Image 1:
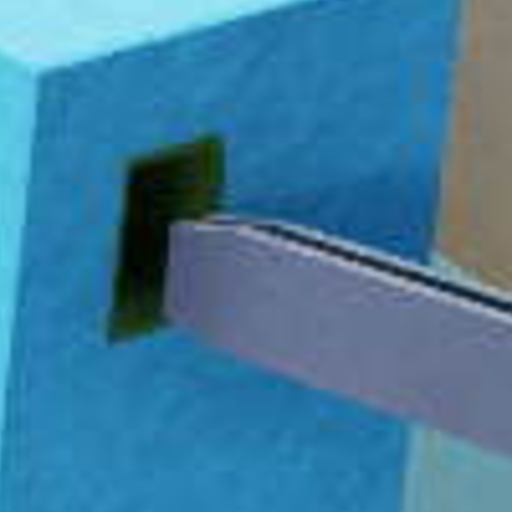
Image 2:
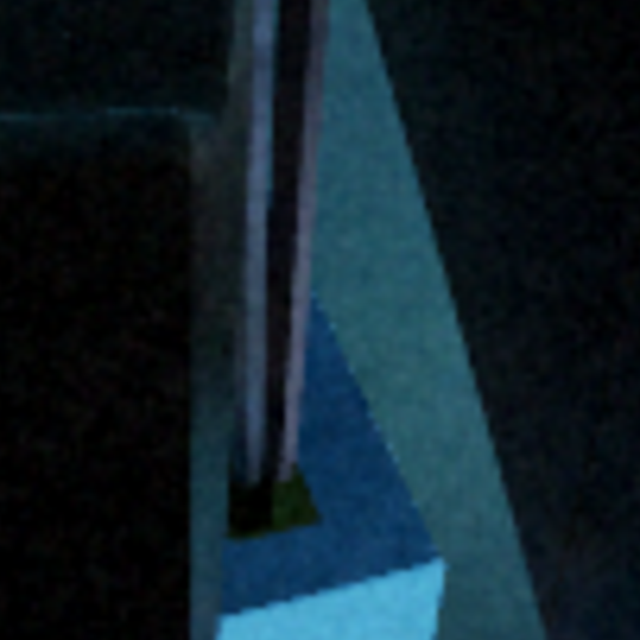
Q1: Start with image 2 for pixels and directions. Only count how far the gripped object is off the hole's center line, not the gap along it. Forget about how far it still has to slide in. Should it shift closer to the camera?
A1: Yes

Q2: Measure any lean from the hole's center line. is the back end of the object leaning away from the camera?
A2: no

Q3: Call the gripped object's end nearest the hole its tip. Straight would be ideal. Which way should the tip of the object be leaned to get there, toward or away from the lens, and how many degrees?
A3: Toward the lens, 5°

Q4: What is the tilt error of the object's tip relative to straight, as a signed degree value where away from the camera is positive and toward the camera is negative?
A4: +5°
